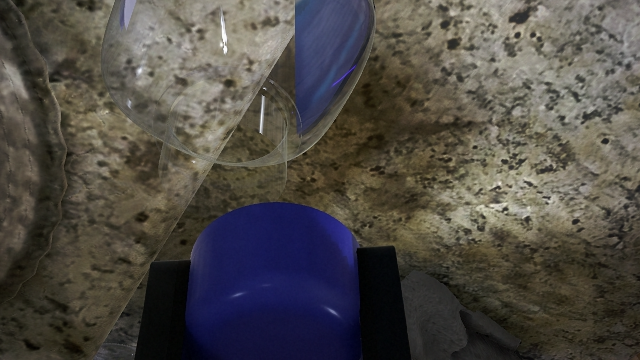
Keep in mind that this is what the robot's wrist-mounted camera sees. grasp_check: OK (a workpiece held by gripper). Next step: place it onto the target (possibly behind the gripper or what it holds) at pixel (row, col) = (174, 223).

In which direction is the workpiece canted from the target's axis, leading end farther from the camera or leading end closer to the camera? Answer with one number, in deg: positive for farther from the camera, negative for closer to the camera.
+1

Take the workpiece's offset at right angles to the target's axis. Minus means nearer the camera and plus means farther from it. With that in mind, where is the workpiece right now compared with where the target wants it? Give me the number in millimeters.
+3.4 mm

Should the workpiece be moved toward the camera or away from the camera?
toward the camera

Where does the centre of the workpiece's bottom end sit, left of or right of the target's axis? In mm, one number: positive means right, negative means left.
+11.3

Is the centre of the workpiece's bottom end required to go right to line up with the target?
no

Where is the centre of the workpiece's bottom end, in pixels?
(277, 265)

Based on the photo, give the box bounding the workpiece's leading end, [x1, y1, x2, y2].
[191, 200, 362, 321]

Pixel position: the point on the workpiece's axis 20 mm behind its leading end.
(275, 354)

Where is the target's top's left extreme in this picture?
(157, 169)

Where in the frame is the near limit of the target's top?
(224, 121)

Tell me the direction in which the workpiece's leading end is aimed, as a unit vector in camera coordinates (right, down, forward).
[-0.03, -0.63, 0.77]

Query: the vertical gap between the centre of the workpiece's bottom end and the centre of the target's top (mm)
20.8 mm

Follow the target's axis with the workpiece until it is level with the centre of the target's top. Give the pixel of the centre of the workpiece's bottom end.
(278, 190)

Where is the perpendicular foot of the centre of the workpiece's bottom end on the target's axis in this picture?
(214, 248)
